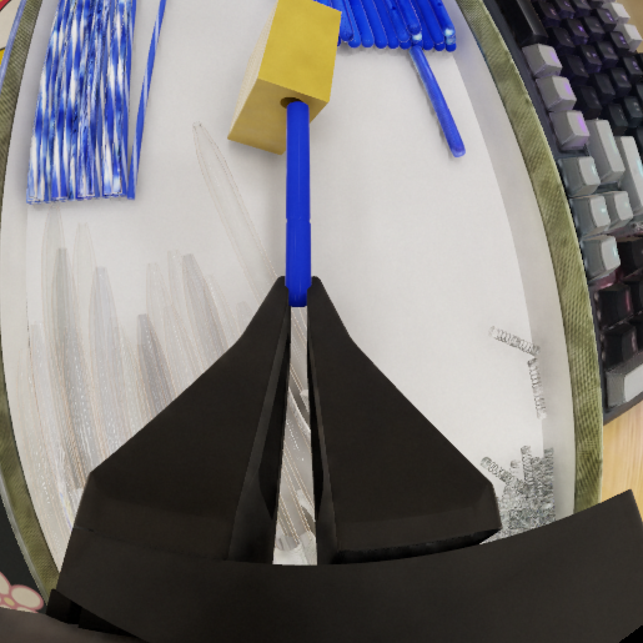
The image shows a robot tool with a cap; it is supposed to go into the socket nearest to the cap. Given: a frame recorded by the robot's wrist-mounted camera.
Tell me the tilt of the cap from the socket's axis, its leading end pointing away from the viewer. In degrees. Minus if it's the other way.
-2.1
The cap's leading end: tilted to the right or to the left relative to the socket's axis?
left
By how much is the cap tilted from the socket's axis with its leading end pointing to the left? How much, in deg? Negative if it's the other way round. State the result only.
9.5
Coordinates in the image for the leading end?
[297, 106]
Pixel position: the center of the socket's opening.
[292, 104]
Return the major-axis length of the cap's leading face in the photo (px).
23 px
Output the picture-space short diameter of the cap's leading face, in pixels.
11 px
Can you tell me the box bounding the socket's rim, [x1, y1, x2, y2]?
[280, 97, 304, 110]
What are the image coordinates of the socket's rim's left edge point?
[279, 101]
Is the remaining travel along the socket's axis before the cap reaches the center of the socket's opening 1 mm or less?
yes
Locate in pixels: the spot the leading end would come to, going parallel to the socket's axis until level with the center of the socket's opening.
[298, 105]
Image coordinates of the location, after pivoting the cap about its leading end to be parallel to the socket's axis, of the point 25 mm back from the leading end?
[282, 186]
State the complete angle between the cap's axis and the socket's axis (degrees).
9.7°
